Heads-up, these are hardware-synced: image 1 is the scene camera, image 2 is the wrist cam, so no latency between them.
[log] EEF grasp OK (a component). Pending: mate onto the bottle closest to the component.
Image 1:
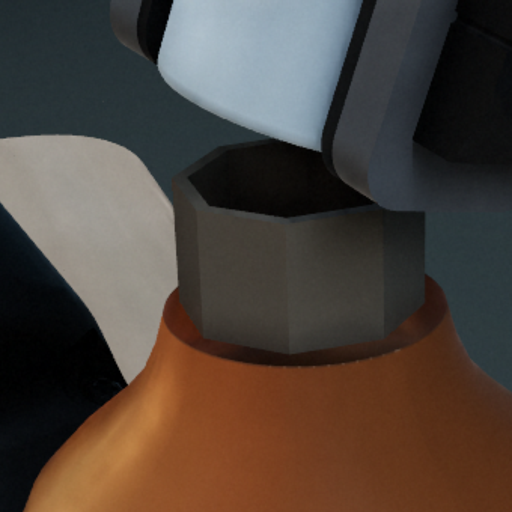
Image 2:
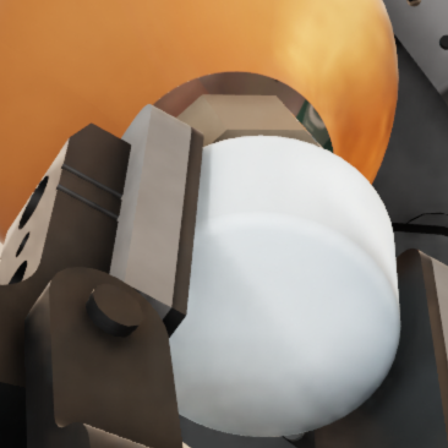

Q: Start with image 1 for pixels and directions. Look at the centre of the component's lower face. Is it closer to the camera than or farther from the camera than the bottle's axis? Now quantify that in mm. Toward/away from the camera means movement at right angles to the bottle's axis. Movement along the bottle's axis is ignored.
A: 0.4 mm closer
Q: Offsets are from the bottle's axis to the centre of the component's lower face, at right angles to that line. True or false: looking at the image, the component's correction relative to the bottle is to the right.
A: False
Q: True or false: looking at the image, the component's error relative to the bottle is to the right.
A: True
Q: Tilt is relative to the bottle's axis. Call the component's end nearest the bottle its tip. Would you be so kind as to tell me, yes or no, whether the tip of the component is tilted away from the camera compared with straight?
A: No
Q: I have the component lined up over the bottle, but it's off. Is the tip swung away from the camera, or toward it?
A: Toward the camera.
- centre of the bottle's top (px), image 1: (296, 175)
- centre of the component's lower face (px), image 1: (304, 110)
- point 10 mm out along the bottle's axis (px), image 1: (294, 75)
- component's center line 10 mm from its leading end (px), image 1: (336, 8)
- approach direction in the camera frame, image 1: [0.08, 0.88, 0.47]
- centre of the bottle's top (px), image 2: (257, 220)
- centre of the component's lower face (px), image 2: (263, 242)
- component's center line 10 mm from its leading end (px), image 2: (261, 294)
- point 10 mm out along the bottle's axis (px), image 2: (278, 254)
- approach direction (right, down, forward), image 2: [-0.18, -0.33, 0.92]
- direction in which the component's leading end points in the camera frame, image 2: [0.08, -0.52, 0.85]
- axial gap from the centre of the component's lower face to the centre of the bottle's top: 6.7 mm
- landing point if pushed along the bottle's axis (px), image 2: (249, 220)
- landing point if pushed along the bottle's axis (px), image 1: (306, 176)
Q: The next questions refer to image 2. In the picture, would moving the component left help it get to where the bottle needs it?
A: No
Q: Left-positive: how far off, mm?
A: 1.0 mm
